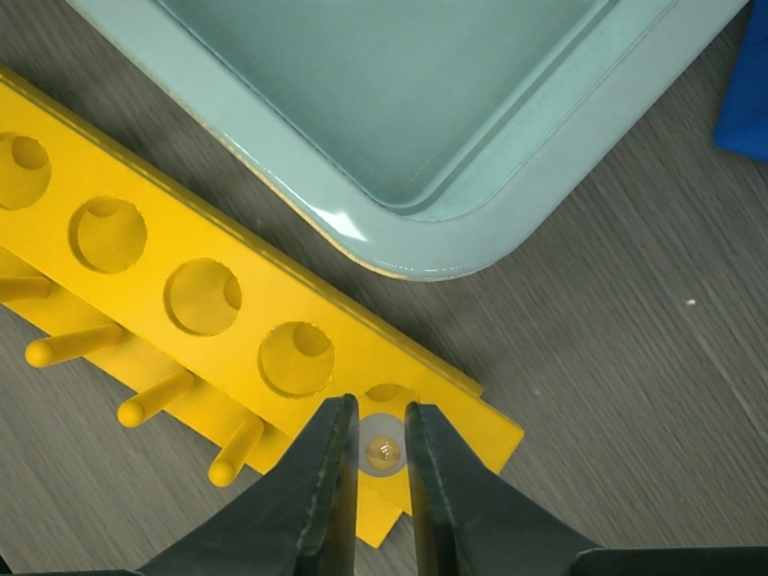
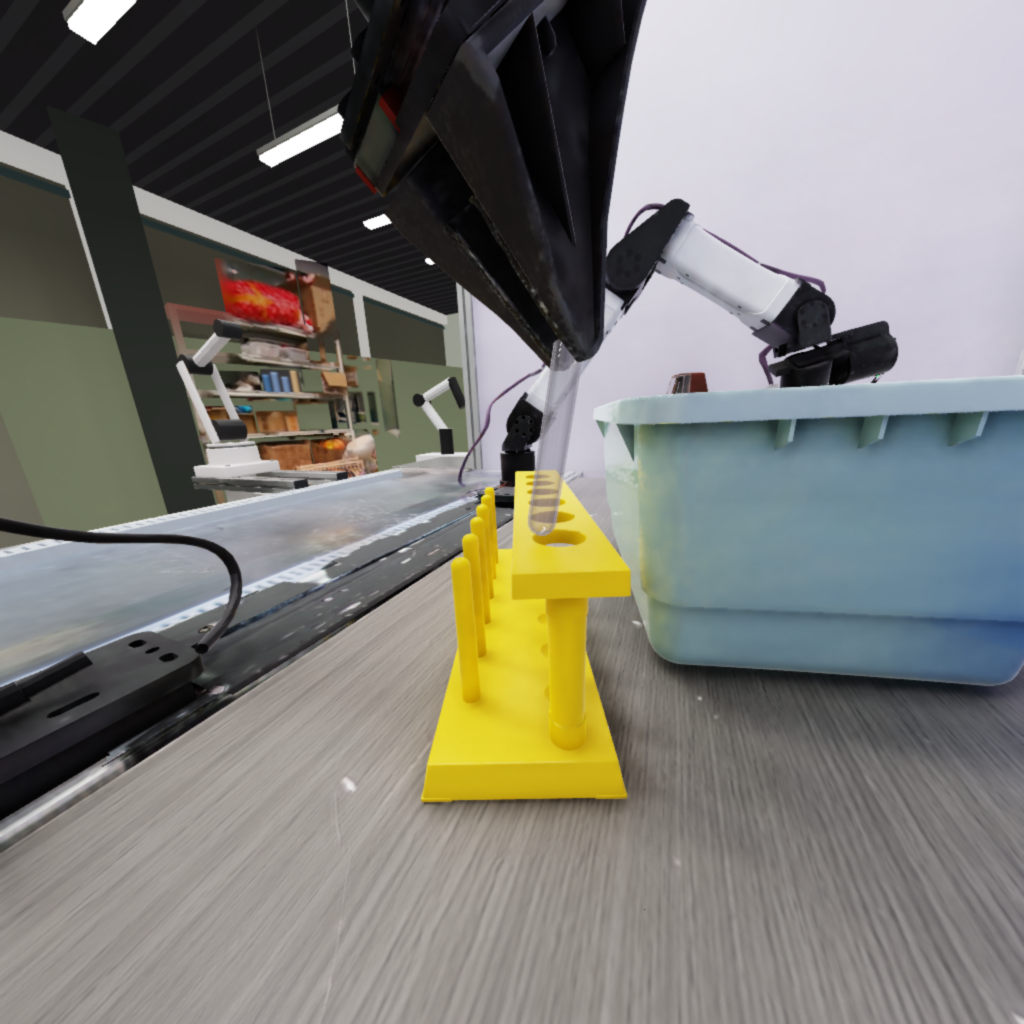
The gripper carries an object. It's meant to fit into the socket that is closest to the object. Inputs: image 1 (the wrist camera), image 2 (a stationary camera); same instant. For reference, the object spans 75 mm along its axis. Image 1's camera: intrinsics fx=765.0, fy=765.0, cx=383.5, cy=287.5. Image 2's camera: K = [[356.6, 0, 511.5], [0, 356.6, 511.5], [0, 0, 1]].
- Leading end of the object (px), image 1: (383, 453)
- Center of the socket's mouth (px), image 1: (389, 421)
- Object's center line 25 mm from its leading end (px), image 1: (382, 451)
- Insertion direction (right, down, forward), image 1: [-0.04, -0.02, 1.00]
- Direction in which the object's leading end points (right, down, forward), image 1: [0.01, 0.23, 0.97]
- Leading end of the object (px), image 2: (539, 535)
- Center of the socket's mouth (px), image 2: (559, 537)
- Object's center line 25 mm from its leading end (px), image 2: (549, 473)
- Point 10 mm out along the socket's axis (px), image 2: (558, 513)
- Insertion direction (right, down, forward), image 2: [0.04, 0.97, 0.25]
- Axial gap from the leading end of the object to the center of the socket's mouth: 2 mm
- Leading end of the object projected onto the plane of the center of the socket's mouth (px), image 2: (539, 540)
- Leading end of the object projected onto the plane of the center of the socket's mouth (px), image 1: (383, 451)
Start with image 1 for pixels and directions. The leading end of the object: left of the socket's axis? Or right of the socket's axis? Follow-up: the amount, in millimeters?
2 mm left
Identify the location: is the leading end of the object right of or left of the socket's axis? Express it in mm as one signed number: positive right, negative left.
-2
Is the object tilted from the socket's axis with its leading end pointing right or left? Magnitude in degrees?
2.3 degrees right
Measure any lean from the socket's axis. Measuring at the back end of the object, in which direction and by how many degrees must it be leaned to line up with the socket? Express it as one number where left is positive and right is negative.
-2.3°
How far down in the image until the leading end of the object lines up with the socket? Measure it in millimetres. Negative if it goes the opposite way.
-9
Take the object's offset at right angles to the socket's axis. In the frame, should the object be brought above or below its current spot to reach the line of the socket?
Above
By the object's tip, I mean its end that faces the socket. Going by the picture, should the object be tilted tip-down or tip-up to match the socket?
tip-up
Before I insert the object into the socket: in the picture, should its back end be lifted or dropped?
Dropped
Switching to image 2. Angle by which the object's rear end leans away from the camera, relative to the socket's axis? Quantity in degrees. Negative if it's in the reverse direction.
11.1
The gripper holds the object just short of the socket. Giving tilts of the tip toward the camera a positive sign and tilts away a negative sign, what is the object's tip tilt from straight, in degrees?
+11.1°
